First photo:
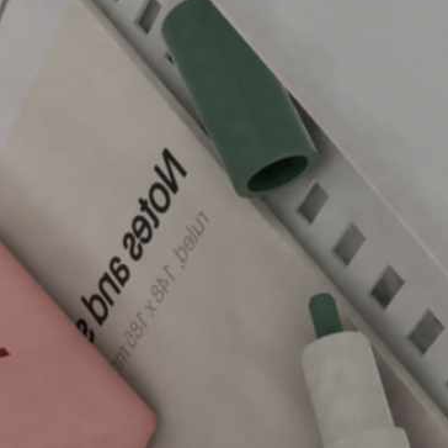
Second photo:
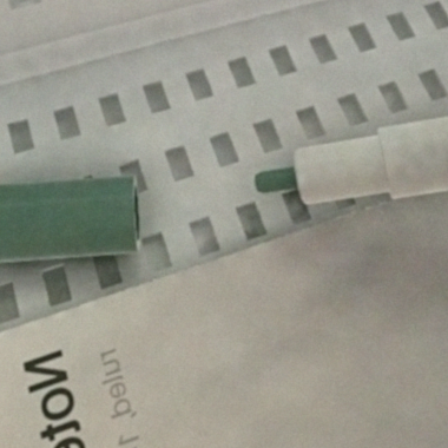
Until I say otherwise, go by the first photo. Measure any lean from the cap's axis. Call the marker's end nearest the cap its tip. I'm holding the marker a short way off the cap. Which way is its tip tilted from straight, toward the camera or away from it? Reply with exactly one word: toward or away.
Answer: away
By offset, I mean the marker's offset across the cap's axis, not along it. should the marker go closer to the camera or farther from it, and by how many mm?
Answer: farther from the camera, 5.7 mm
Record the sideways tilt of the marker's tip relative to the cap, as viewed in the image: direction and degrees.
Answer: Right, 9°
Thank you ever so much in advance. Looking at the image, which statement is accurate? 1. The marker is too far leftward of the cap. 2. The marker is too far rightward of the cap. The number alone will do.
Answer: 1
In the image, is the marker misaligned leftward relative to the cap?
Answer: Yes
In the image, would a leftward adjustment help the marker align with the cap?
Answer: No
